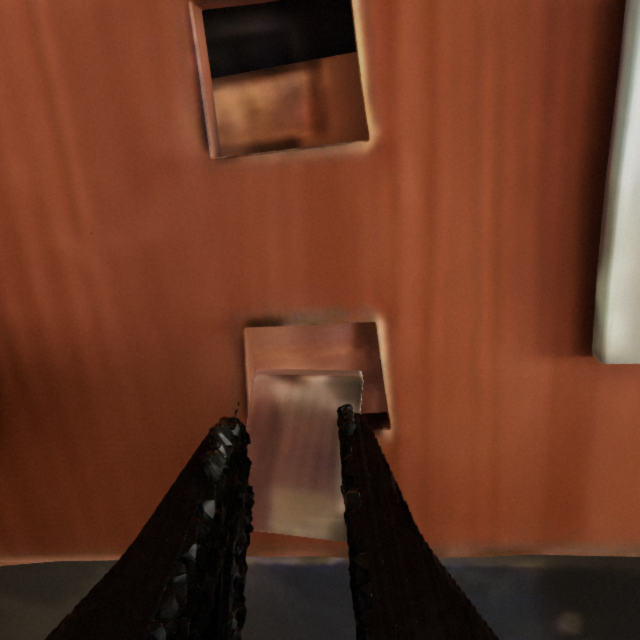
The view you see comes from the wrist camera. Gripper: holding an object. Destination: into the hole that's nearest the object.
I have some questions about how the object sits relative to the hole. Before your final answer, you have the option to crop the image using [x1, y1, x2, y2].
[130, 270, 490, 630]
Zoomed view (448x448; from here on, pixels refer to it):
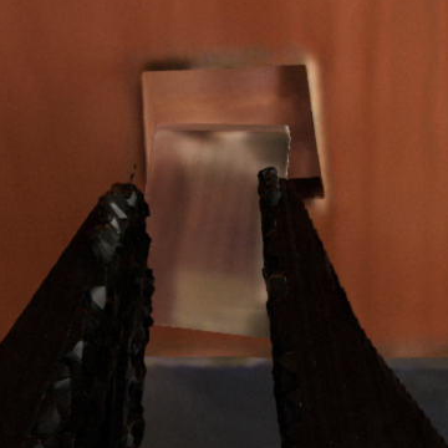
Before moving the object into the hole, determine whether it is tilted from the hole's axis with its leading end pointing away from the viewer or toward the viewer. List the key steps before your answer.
If it were straight, the object would be seen about 33° from end-on
It's seen about 21° from end-on
Its back end leans 33 - 21 = 12° toward the viewer, so its leading end points away from the viewer
So: Away
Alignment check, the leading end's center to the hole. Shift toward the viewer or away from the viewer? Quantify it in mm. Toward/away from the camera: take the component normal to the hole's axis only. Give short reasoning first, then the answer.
Leading end at (211,217), hole at (227,137)
Gap along the axis ≈ 28.5 mm
Pushed straight in, it lands at (226,140)
Its miss has a component of 3.3 px away from the viewer
Scale that way ≈ 4.41 px/mm
Offset = 3.3 / 4.41 = 0.7 mm
So: 0.7 mm toward
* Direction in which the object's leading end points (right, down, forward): [0.04, -0.13, 0.99]
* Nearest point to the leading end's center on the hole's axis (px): (212,214)
